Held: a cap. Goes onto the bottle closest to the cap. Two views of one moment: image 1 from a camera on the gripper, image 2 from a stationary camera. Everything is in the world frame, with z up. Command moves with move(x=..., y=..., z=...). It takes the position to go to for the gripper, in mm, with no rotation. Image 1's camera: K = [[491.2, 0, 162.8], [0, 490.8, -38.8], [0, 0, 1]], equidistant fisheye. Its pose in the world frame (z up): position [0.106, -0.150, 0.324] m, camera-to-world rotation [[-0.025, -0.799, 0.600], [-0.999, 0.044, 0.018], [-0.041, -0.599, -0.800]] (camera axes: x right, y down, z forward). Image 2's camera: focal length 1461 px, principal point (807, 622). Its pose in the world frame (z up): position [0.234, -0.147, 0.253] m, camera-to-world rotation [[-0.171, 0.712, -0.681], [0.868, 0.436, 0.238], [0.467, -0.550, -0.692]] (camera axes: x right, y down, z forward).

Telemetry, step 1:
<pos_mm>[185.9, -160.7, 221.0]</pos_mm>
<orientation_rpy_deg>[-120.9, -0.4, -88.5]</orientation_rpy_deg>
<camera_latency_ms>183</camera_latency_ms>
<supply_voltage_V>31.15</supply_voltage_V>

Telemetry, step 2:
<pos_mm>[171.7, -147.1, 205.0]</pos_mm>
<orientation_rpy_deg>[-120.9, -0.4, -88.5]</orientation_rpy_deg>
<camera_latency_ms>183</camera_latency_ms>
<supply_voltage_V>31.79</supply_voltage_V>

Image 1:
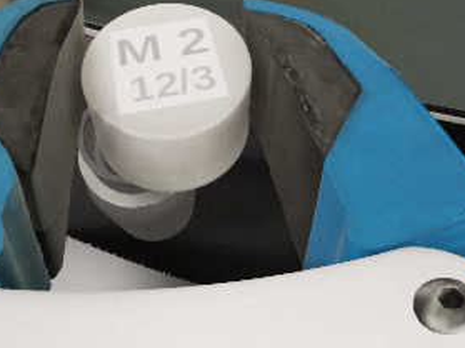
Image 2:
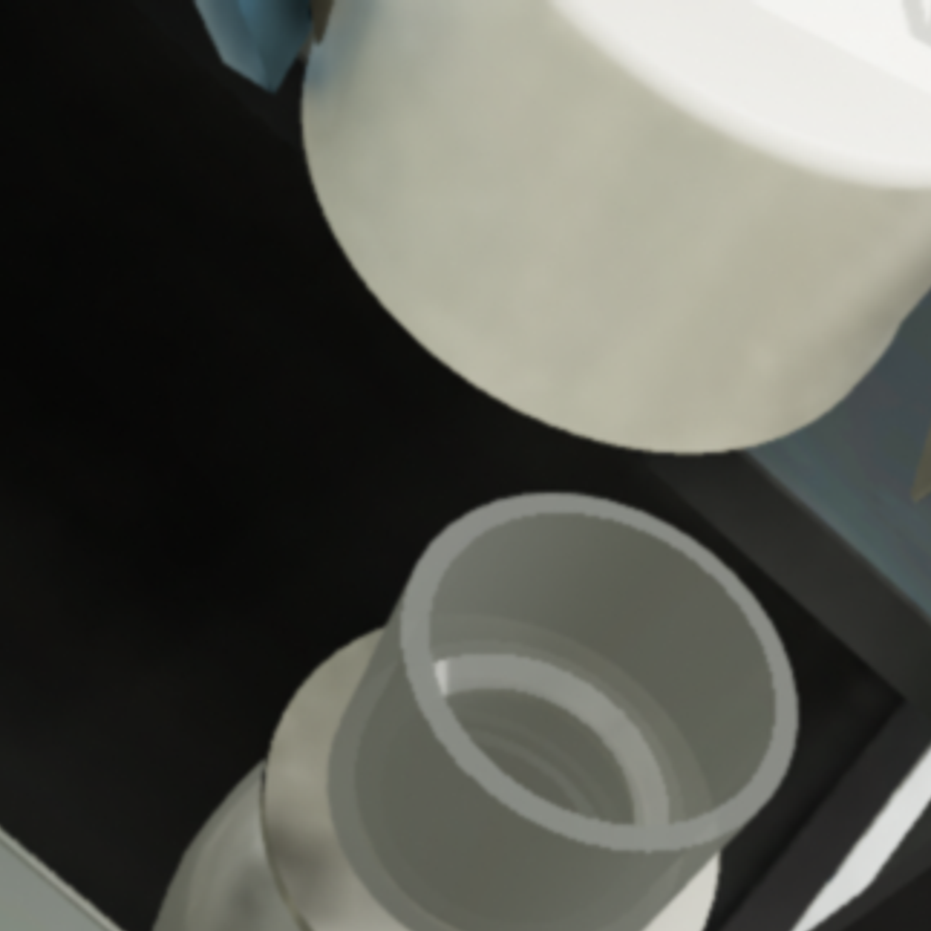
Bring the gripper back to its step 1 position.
move(x=185.9, y=-160.7, z=221.0)
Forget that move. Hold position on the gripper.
move(x=171.7, y=-147.1, z=205.0)
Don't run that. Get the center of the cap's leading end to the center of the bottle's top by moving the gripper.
move(x=179.8, y=-130.6, z=168.7)
